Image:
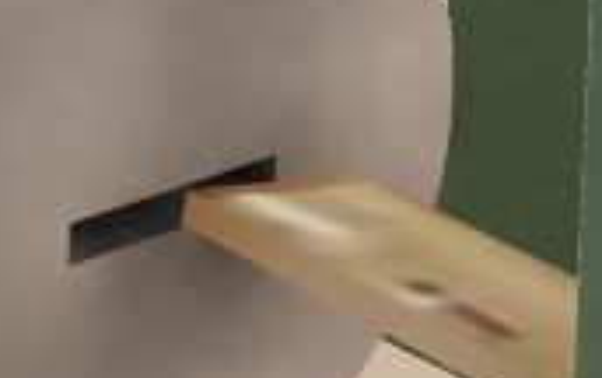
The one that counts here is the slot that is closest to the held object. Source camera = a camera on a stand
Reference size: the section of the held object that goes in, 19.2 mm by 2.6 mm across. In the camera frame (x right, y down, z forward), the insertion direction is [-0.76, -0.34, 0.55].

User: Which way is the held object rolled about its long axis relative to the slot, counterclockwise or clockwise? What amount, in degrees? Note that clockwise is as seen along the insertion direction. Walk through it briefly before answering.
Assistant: Across its leading end, its midline runs from [266, 212] to [274, 179]
Matched to the slot, that would run from [269, 211] to [271, 180]
So it's rolled about 12° clockwise
Final answer: 12° clockwise

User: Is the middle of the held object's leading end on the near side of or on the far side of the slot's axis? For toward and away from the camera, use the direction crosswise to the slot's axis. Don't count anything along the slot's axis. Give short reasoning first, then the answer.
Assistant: Leading end at [270, 196], slot at [175, 208]
Gap along the axis ≈ 5.4 mm
Pushed straight in, it lands at [219, 171]
Its miss has a component of 23.2 px to the far side
Scale that way ≈ 9.11 px/mm
Offset = 23.2 / 9.11 = 2.5 mm
Final answer: Far side

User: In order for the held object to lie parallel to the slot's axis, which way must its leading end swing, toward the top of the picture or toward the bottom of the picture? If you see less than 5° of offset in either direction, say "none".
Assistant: none

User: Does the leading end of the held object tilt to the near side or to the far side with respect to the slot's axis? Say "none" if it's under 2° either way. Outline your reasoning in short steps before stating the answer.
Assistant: If it were straight, the held object would be seen about 50° from end-on
It's seen about 49° from end-on
Its back end leans 50 - 49 = 1° to the near side, so its leading end points to the far side
Final answer: none

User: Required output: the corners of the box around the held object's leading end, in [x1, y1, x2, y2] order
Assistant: [171, 174, 364, 218]

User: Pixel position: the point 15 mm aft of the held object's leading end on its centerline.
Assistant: [416, 269]

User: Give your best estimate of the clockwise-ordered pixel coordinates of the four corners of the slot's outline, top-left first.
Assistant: [69, 223], [276, 154], [274, 195], [67, 267]

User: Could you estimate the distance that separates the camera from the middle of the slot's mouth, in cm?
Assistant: 23.5 cm

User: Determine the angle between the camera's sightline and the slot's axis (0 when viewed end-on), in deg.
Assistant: 49

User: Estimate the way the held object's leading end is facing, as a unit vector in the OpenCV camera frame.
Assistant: [-0.74, -0.35, 0.57]

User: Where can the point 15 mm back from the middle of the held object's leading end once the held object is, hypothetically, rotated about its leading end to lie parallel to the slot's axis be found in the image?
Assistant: [420, 267]
